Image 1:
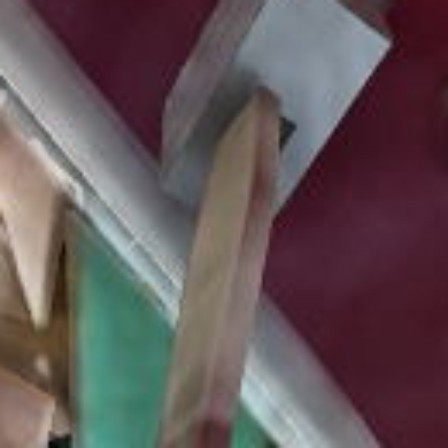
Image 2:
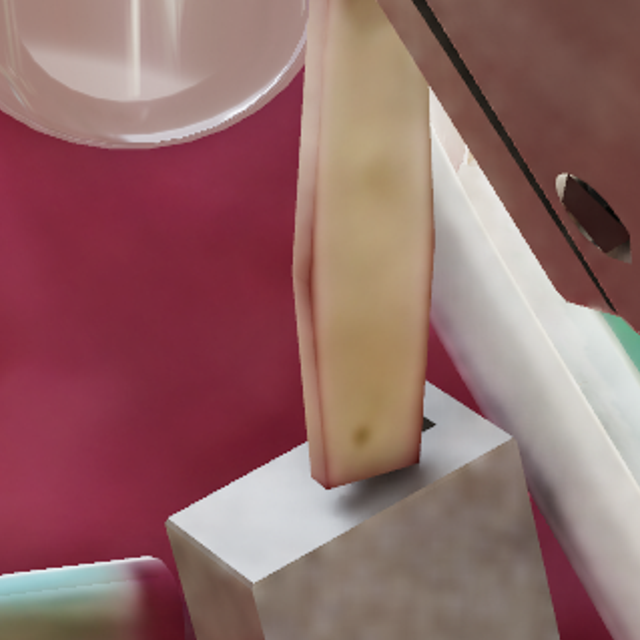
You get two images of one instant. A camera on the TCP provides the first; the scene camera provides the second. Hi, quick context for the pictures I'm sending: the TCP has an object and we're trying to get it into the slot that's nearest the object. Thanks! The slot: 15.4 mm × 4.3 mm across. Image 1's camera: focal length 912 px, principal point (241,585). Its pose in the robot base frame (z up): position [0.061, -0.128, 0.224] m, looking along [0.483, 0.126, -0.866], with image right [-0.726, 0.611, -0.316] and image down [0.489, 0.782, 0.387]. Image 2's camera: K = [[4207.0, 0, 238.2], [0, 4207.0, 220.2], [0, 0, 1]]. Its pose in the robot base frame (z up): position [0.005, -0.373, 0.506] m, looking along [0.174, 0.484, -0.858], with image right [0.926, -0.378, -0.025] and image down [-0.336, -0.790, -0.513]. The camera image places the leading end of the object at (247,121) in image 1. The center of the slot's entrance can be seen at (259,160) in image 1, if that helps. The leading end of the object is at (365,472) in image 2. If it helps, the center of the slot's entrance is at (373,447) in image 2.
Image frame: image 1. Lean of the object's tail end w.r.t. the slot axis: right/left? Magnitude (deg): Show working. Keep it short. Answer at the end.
Leading end at (247,121)
50 mm back along its center line: (207,348)
If it were straight, that would be at (262,280)
The difference has a component of 64.0 px left
At about 8.18 px/mm, that's 64.0 / 8.18 = 7.8 mm
Its tail end leans asin(7.8 / 50) = 9° that way, so its leading end points right
Final answer: Left, 9 degrees

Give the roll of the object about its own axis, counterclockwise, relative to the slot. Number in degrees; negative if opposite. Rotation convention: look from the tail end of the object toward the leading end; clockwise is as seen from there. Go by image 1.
-3

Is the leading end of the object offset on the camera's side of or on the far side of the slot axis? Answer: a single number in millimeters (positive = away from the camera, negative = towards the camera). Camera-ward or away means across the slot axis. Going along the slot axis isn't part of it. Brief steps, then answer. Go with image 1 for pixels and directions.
Image 1: leading end at (247,121), slot at (259,160)
Image 2: leading end at (365,472), slot at (373,447)
Let g be the gap along the axis, d the offset away from image 1's camera, and s the offset to the right in image 1
s ≈ -1.2 mm
In image 1 it looks -5.7 mm out along the axis: 0.37 g + 0.93 d + 0.01 s = -5.7
In image 2 it looks -2.6 mm out along the axis: 0.83 g + 0.51 d + 0.23 s = -2.6
Solving: g = 1.3 mm, d = -6.6 mm
Final answer: -6.6

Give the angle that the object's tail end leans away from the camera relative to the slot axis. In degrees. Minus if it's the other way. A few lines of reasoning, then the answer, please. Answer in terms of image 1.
Leading end at (247,121)
50 mm back along its center line: (207,348)
If it were straight, that would be at (262,280)
The difference has a component of 67.8 px away from the camera
At about 7.4 px/mm, that's 67.8 / 7.4 = 9.2 mm
Its tail end leans asin(9.2 / 50) = 11° that way, so its leading end points towards the camera
Final answer: 11
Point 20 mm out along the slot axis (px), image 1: (265,215)
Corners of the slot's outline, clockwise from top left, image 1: (274,110), (297,125), (244,207), (222,194)
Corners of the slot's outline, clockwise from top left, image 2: (310,469), (416,411), (436,424), (330,483)
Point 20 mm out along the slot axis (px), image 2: (339,305)
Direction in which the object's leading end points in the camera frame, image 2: [0.00, 0.92, 0.40]
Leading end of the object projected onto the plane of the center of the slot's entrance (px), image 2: (367,480)
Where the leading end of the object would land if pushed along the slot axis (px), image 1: (247,118)

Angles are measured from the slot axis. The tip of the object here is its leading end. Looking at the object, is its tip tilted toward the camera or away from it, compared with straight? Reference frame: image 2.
toward

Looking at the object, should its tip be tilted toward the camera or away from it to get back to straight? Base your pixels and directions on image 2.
away

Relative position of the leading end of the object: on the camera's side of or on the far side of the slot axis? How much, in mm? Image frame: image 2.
Camera's side, 6.6 mm

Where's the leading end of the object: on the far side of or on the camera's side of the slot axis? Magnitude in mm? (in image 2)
Camera's side, 6.6 mm
